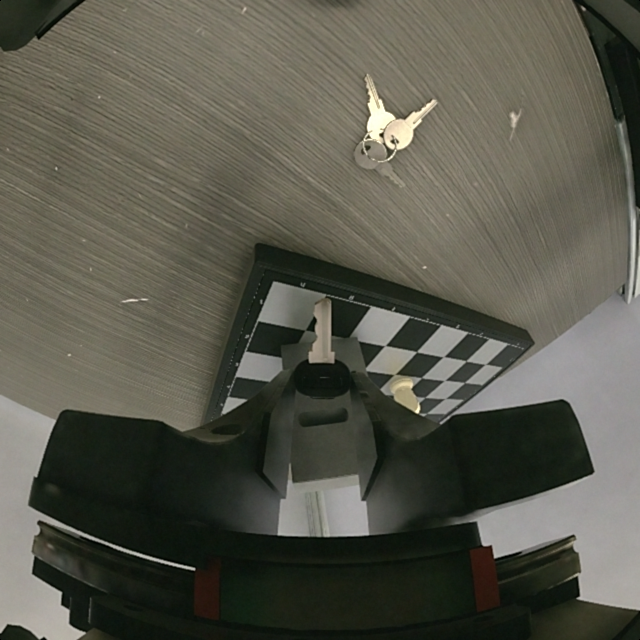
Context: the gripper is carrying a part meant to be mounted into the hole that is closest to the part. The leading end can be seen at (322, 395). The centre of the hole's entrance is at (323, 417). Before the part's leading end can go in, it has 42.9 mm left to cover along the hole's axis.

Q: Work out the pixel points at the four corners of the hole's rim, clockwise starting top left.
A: (297, 412), (346, 406), (349, 421), (299, 427)

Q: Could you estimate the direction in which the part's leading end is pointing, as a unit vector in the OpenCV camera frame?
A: [0.02, 0.71, 0.71]

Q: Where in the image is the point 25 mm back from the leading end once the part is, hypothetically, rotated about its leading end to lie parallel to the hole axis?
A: (321, 367)

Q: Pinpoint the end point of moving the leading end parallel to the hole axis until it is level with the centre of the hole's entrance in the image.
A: (323, 428)

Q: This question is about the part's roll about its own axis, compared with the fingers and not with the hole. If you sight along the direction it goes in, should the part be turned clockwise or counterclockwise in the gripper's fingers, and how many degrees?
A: Counterclockwise, 2 degrees

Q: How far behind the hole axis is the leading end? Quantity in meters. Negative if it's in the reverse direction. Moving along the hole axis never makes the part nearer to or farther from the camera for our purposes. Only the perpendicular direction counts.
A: -0.008

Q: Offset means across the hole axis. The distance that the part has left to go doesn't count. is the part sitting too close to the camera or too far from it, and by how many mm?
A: too close to the camera, 8 mm

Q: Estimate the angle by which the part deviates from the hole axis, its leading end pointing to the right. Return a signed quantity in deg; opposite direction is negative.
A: 0

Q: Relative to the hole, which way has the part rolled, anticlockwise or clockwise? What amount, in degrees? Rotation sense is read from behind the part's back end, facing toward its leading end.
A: Clockwise, 10 degrees

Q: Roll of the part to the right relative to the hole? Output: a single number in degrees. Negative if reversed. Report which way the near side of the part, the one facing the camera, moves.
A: -10

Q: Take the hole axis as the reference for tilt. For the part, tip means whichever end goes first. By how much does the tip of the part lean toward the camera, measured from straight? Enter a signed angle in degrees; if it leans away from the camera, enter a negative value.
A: 2°

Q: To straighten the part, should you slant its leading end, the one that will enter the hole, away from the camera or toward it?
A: away
